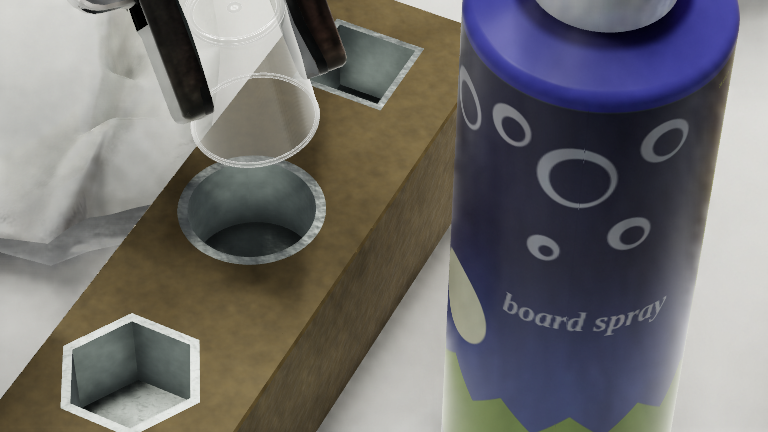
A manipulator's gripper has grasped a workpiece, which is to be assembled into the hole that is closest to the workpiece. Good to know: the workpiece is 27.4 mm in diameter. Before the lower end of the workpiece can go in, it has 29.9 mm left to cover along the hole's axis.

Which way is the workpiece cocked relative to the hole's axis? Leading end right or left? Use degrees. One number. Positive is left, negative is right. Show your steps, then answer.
Leading end at [255, 120]
30 mm back along its center line: [236, 17]
If it were straight, that would be at [250, 15]
The difference has a component of 14.6 px left
At about 4.96 px/mm, that's 14.6 / 4.96 = 2.9 mm
Its upper end leans asin(2.9 / 30) = 6° that way, so its leading end points right
Answer: -6
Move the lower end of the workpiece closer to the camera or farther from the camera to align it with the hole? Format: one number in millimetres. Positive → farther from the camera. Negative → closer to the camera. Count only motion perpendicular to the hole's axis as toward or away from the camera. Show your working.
Leading end at [255, 120], hole at [251, 208]
Gap along the axis ≈ 29.9 mm
Pushed straight in, it lands at [259, 216]
Its miss has a component of 7.9 px closer to the camera
Scale that way ≈ 3.32 px/mm
Offset = 7.9 / 3.32 = 2.4 mm
Answer: 2.4
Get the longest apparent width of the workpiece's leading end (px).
130 px
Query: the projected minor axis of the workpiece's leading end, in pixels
91 px
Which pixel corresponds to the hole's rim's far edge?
[249, 162]
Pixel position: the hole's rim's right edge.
[315, 205]
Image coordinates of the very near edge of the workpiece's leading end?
[257, 167]
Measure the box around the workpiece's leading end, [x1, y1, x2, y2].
[191, 75, 320, 168]
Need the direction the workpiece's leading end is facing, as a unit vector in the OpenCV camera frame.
[0.09, 0.67, 0.74]
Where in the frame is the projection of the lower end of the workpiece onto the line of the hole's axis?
[247, 113]
